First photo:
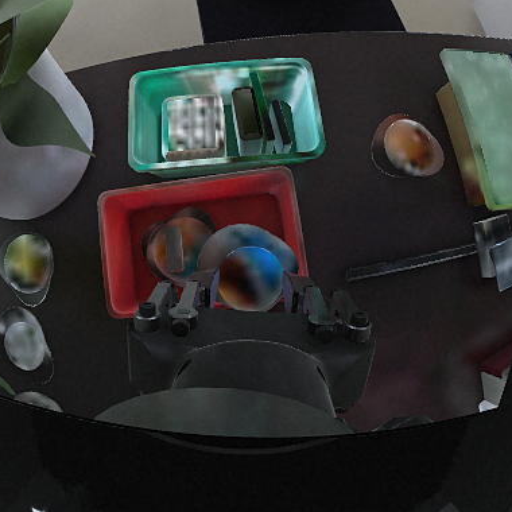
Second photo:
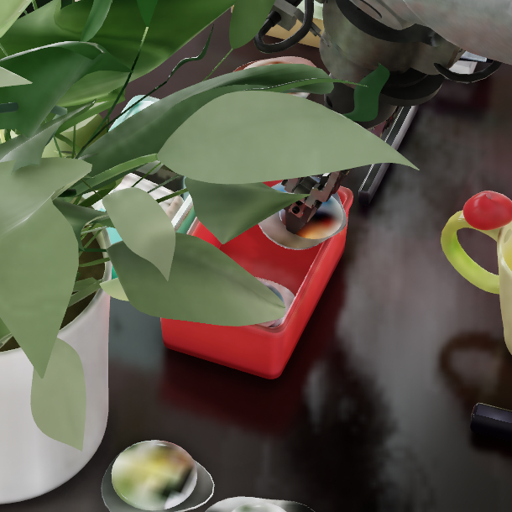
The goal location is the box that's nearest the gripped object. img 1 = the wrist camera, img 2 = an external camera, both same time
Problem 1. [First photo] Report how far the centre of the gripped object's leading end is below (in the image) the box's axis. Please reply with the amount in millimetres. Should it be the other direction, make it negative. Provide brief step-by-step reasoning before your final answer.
Leading end at (247, 268), box at (198, 243)
Gap along the axis ≈ 6.9 mm
Pushed straight in, it lands at (247, 268)
Its miss has a component of 25.4 px down in the image
Scale that way ≈ 1.43 px/mm
Offset = 25.4 / 1.43 = 17.8 mm
Answer: 17.8
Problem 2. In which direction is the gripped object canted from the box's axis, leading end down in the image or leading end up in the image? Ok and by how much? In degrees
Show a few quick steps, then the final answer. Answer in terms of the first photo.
Leading end at (247, 268)
10 mm back along its center line: (247, 271)
If it were straight, that would be at (247, 269)
The difference has a component of 2.0 px down in the image
At about 1.54 px/mm, that's 2.0 / 1.54 = 1.3 mm
Its tail end leans asin(1.3 / 10) = 7° that way, so its leading end points up in the image
Answer: 7 degrees up
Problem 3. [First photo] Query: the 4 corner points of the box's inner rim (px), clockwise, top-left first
(101, 195), (287, 169), (306, 293), (111, 314)
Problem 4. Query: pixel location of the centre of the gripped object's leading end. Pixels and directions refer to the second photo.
(301, 212)
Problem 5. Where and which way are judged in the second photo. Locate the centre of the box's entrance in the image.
(255, 241)
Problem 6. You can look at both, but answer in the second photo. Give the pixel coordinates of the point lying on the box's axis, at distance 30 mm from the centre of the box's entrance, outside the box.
(255, 211)
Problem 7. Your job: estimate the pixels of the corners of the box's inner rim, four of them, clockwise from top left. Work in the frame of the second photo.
(234, 158), (350, 191), (278, 329), (157, 293)
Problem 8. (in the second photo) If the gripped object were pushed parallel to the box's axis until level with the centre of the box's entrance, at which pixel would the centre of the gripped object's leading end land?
(300, 219)
